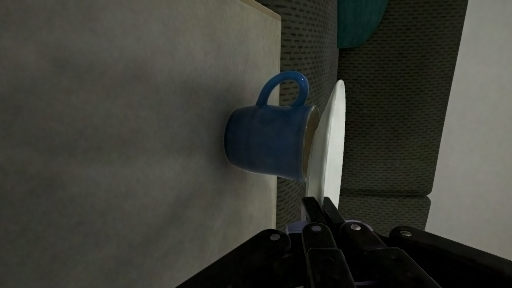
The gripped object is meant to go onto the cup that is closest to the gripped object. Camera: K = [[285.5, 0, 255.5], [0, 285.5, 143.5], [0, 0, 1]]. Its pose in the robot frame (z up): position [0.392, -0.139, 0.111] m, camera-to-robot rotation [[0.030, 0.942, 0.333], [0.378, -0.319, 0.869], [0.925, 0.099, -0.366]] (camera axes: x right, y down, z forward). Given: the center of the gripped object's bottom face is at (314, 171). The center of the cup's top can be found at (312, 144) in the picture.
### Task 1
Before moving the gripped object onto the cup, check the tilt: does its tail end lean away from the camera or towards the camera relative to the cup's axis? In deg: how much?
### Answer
1° away
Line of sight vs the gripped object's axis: 82°
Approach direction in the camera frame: [-0.93, -0.10, 0.37]
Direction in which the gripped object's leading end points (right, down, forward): [-0.93, -0.08, 0.35]
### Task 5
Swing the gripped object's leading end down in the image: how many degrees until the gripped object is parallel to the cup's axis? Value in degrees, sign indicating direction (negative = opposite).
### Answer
-1
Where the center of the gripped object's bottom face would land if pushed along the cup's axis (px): (308, 171)
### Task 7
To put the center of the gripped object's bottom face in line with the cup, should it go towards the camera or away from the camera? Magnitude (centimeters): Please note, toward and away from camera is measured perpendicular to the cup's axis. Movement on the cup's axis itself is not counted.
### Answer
Can't tell exactly from this view: probably between 0.50 cm towards and 1.30 cm away. A closer look or another angle would help.
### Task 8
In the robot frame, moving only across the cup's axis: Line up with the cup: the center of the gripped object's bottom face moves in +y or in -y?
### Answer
+y
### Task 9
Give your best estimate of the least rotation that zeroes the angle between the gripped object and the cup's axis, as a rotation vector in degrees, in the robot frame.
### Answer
[1, 1, 0]
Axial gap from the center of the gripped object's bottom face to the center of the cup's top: 0.49 cm
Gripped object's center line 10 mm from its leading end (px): (327, 173)
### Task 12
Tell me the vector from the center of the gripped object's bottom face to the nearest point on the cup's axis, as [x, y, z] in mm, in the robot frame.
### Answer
[-18.4, 12.1, 0.0]
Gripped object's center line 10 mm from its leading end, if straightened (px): (327, 173)
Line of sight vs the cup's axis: 80°
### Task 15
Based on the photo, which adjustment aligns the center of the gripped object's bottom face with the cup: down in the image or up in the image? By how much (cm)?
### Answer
2.16 cm up
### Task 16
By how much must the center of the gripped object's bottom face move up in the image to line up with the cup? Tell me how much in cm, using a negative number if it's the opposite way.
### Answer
2.16
